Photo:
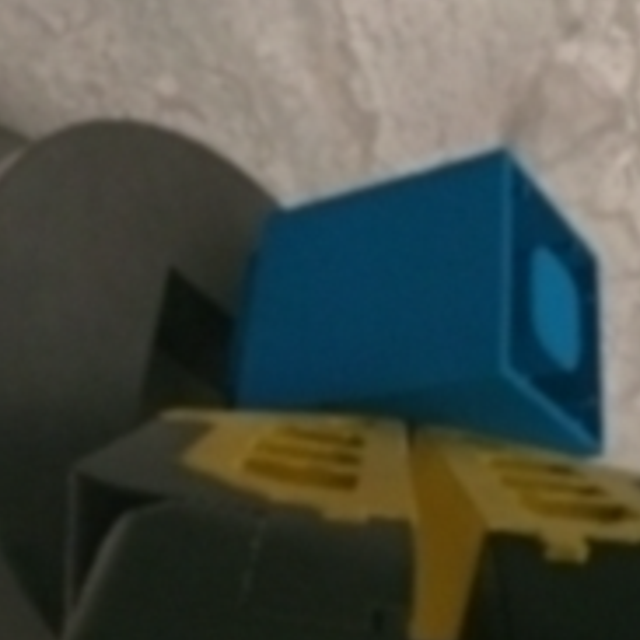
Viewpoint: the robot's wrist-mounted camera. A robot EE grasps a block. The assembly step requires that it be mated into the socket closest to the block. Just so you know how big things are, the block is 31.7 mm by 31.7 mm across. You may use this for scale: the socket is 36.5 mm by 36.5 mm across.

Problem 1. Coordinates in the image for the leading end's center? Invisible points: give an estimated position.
(288, 361)
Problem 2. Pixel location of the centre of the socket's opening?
(231, 419)
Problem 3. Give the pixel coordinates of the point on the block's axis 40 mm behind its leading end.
(538, 311)
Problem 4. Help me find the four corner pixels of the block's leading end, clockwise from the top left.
(247, 243), (345, 320), (329, 473), (220, 410)
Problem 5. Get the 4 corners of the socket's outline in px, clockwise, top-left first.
(169, 264), (315, 383), (296, 571), (124, 462)
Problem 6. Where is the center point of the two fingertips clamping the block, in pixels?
(401, 466)
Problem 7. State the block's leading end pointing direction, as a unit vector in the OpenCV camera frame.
[-0.84, 0.30, 0.45]
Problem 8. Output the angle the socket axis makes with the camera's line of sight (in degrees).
52°
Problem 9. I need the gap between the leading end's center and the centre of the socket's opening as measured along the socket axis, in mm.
13.5 mm
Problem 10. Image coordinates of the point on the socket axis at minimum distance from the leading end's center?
(299, 393)
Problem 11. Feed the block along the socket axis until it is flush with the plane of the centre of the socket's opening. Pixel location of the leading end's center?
(221, 388)
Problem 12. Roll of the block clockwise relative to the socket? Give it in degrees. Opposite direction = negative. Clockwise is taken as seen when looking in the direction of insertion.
-9
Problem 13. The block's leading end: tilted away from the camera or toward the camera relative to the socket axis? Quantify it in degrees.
away, 1°
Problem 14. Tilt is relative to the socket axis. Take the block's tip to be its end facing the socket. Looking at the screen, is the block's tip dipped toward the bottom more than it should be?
No
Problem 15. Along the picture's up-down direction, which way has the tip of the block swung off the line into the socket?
Upward
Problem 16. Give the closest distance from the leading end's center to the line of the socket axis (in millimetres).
5.0 mm
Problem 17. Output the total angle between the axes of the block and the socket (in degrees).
10°
